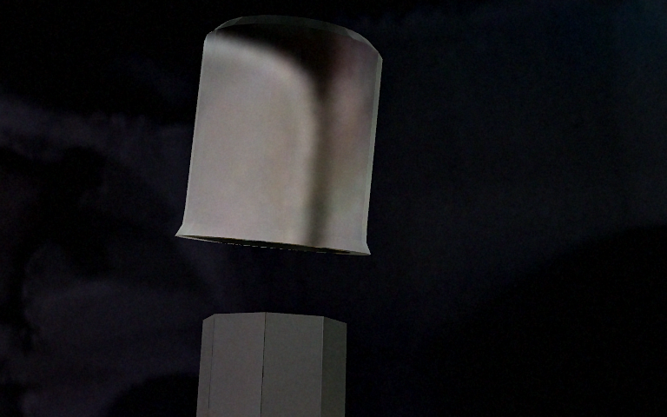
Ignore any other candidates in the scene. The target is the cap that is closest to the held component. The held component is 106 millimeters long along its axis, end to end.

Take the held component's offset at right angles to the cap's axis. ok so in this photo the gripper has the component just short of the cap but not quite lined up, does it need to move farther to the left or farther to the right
farther to the left

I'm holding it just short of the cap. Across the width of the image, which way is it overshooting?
To the right.

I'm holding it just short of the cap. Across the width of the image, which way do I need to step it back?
To the left.

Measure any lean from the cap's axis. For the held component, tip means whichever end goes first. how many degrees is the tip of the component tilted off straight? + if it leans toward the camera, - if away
-10.9°

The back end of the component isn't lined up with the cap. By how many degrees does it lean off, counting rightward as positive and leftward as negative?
+3.6°

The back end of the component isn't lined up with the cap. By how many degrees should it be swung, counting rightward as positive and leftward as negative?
-3.6°

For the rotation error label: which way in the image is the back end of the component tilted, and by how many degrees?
Right, 3.6°
